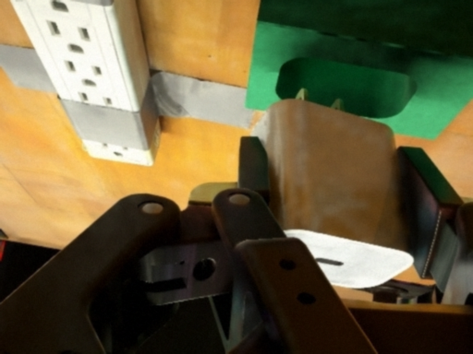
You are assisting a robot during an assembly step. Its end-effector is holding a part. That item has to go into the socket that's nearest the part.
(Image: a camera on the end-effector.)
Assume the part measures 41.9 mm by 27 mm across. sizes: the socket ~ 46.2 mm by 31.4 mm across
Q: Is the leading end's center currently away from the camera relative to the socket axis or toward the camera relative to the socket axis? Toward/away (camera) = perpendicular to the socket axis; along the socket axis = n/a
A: toward
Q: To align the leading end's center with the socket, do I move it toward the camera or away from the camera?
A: away
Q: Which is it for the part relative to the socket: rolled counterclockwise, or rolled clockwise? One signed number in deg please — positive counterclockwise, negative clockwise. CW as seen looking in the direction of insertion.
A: -16.7
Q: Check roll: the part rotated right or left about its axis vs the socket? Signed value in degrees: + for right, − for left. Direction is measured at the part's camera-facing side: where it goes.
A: 16.7
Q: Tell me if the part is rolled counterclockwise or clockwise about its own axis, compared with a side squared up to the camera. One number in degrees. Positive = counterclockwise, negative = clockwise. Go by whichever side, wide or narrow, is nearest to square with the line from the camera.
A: -30.6
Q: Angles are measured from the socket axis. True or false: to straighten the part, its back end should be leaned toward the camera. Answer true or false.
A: false
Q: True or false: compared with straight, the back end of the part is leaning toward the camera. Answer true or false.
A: true
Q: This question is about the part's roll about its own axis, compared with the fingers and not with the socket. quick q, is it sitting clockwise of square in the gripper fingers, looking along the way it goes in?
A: yes
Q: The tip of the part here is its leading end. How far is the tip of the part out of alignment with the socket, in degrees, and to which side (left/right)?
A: 8.2 degrees, left
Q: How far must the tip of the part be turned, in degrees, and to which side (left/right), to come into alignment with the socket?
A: 8.2 degrees, right
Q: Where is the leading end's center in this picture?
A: (318, 97)
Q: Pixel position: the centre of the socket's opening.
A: (343, 90)
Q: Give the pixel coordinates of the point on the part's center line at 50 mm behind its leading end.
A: (327, 235)
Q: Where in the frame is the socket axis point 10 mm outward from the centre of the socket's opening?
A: (340, 115)
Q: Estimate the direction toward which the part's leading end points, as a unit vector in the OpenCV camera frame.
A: [0.03, -0.84, 0.55]
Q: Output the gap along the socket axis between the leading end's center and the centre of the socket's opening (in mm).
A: 11 mm
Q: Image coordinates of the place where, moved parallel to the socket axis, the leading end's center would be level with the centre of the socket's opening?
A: (322, 69)
